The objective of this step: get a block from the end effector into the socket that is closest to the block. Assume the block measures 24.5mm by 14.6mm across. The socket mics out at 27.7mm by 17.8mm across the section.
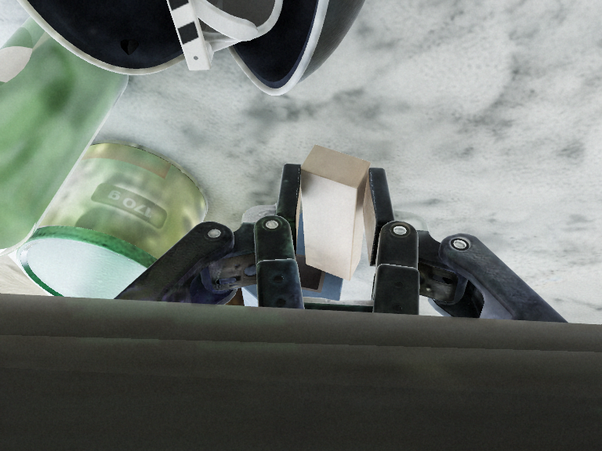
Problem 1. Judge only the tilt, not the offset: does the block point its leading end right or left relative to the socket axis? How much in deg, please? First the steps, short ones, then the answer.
Leading end at (333, 261)
50 mm back along its center line: (334, 203)
If it were straight, that would be at (340, 202)
The difference has a component of 6.1 px left
At about 2.31 px/mm, that's 6.1 / 2.31 = 2.6 mm
Its back end leans asin(2.6 / 50) = 3° that way, so its leading end points right
Answer: right, 3 degrees

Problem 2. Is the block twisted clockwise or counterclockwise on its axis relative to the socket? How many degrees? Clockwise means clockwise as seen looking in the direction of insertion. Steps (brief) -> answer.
Across its leading end, its midline runs from (311, 253) to (355, 270)
Matched to the socket, that would run from (309, 257) to (356, 265)
So it's rolled about 13° clockwise
Answer: clockwise, 13 degrees

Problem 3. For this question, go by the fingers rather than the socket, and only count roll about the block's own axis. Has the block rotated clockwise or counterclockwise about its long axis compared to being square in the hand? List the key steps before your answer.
Across its leading end, its midline runs from (311, 253) to (355, 270)
Square in the fingers, that would run from (309, 261) to (357, 262)
So it's rolled about 23° clockwise
Answer: clockwise

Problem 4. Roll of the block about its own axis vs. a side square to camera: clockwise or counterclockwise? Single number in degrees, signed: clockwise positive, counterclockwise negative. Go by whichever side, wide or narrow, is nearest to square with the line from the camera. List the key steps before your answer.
Across its leading end, its midline runs from (311, 253) to (355, 270)
Square to the camera, that would run from (309, 260) to (357, 262)
So it's rolled about 22° clockwise
Answer: 22
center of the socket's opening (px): (295, 270)
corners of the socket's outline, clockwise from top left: (273, 251), (324, 261), (317, 290), (265, 279)
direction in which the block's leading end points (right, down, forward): [0.04, 0.56, 0.83]
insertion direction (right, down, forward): [-0.01, 0.57, 0.82]
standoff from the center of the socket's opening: 10.6 mm
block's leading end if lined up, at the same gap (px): (295, 260)
